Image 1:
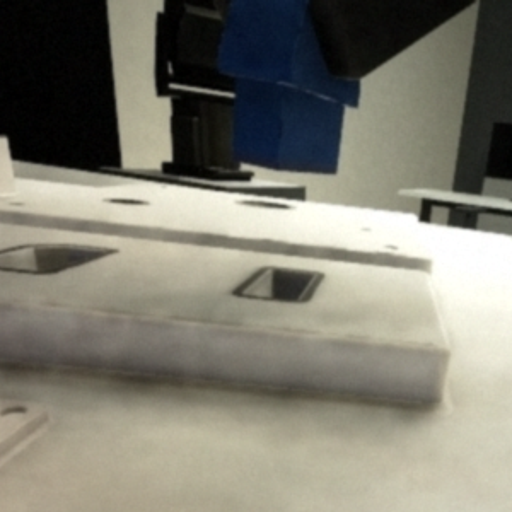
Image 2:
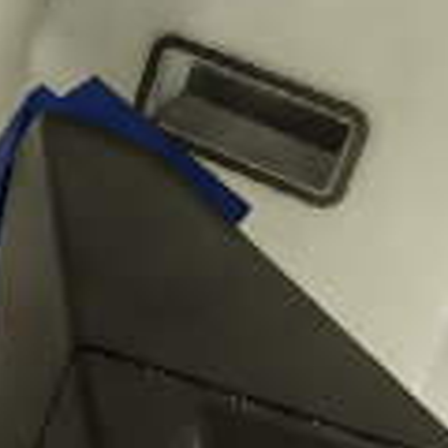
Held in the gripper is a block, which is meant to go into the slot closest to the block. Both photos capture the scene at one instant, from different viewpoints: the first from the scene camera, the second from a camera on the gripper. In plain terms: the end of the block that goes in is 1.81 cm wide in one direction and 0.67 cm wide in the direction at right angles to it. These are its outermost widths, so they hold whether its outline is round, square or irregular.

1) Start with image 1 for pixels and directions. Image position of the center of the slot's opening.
[283, 282]
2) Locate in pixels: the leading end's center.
[289, 168]
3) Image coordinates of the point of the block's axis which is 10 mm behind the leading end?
[296, 87]
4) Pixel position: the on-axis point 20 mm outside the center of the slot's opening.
[286, 143]
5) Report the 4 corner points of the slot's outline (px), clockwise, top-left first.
[243, 293], [271, 268], [315, 273], [296, 299]
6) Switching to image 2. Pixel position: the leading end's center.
[152, 166]
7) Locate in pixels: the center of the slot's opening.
[245, 120]
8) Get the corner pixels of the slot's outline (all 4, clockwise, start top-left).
[168, 50], [351, 124], [324, 192], [147, 116]
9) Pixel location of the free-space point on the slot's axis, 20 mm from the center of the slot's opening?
[176, 181]
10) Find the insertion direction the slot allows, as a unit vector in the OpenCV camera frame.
[0.43, -0.26, 0.86]
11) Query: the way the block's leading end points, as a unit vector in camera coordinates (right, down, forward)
[0.46, -0.32, 0.83]
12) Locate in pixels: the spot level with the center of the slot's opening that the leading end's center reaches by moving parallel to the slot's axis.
[212, 117]
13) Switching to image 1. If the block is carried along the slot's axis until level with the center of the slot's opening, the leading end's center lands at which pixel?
[285, 287]
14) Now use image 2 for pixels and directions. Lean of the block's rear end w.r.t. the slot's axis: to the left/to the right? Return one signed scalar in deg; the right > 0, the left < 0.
-1
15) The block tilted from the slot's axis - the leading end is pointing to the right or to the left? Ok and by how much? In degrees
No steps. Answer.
1° right
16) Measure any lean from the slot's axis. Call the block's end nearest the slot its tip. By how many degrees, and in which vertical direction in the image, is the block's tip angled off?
3° up
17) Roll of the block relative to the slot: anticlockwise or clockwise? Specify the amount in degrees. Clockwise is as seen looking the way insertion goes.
18° clockwise
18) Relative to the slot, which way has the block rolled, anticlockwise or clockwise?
clockwise
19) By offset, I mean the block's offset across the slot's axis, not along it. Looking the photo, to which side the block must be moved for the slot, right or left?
Right
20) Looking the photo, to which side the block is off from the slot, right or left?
Left
